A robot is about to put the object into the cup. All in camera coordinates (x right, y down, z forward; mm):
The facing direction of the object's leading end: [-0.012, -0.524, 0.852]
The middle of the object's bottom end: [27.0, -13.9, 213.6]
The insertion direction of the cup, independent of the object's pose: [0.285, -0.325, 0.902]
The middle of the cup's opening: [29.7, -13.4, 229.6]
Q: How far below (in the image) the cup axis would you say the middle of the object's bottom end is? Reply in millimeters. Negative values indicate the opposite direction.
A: -6

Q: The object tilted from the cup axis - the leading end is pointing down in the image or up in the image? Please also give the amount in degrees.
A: 12° up

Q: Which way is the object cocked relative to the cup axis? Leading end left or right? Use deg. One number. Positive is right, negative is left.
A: -17

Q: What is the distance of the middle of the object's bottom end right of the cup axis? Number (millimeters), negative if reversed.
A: 2
